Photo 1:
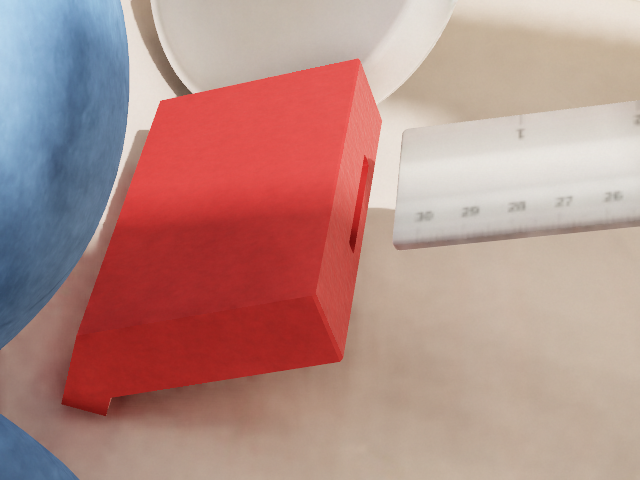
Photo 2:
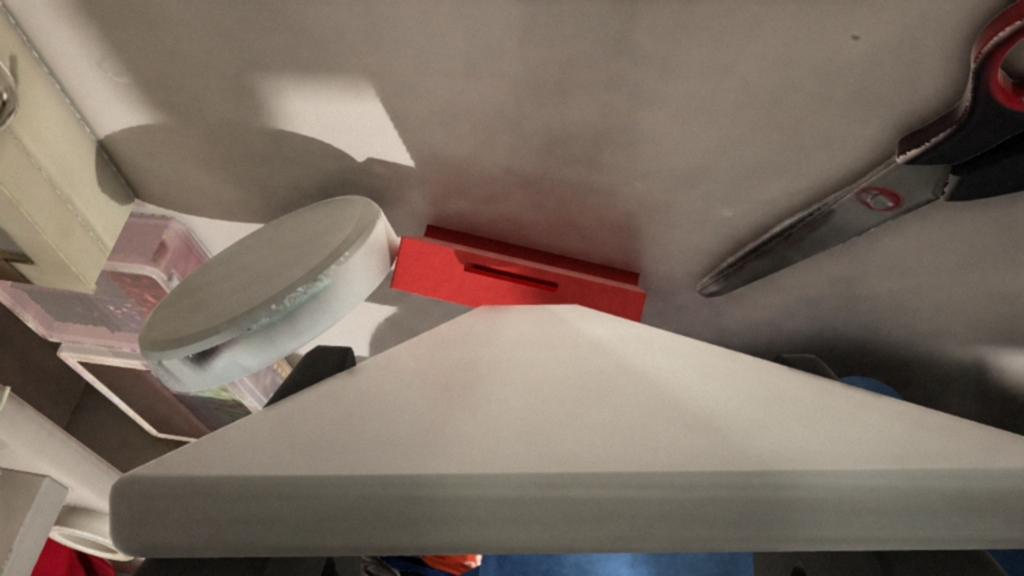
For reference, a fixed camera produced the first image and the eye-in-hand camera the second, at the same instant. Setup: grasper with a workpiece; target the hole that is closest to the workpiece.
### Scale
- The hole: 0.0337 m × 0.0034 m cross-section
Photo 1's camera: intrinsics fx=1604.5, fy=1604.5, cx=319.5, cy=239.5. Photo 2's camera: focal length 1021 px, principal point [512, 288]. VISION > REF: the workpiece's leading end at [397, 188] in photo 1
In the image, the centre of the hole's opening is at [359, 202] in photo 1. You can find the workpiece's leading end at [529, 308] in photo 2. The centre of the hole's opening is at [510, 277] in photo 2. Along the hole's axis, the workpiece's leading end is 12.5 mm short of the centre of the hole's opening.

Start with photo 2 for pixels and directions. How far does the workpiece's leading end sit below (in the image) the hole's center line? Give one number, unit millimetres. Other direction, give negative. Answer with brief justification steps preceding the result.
Leading end at [529, 308], hole at [510, 277]
Gap along the axis ≈ 12.5 mm
Pushed straight in, it lands at [531, 306]
Its miss has a component of 29.1 px toward the bottom of the picture
Scale that way ≈ 2.86 px/mm
Offset = 29.1 / 2.86 = 10.2 mm
So: 10.2

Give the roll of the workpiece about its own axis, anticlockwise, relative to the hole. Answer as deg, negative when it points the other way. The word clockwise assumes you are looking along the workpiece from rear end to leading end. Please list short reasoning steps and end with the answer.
Across its leading end, its midline runs from [480, 309] to [578, 308]
Matched to the hole, that would run from [481, 297] to [577, 319]
So it's rolled about 14° anticlockwise
So: 14

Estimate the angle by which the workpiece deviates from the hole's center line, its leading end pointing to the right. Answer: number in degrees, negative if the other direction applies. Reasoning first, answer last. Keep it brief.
Leading end at [529, 308]
50 mm back along its center line: [531, 312]
If it were straight, that would be at [522, 320]
The difference has a component of 9.0 px to the right
At about 3.47 px/mm, that's 9.0 / 3.47 = 2.6 mm
Its rear end leans asin(2.6 / 50) = 3° that way, so its leading end points to the left
So: -3

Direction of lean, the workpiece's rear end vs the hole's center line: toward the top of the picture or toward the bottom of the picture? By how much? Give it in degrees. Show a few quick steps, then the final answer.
Leading end at [529, 308]
50 mm back along its center line: [531, 312]
If it were straight, that would be at [522, 320]
The difference has a component of 8.6 px toward the top of the picture
At about 3.47 px/mm, that's 8.6 / 3.47 = 2.5 mm
Its rear end leans asin(2.5 / 50) = 3° that way, so its leading end points toward the bottom of the picture
So: 3 degrees up

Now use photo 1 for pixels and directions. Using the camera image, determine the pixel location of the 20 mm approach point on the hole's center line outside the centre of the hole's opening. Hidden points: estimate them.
[443, 186]

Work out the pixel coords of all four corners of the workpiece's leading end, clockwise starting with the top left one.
[401, 128], [404, 135], [394, 252], [391, 245]

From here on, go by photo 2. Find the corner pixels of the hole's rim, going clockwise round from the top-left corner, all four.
[464, 261], [558, 283], [556, 292], [462, 270]

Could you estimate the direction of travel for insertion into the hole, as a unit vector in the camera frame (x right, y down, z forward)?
[0.06, -0.05, 1.00]

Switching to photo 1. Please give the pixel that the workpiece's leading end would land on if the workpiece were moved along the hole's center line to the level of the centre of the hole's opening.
[343, 199]

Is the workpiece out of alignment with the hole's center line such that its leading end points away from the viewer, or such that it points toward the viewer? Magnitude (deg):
0 degrees

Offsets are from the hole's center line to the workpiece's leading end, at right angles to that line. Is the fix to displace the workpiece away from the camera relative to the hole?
Yes
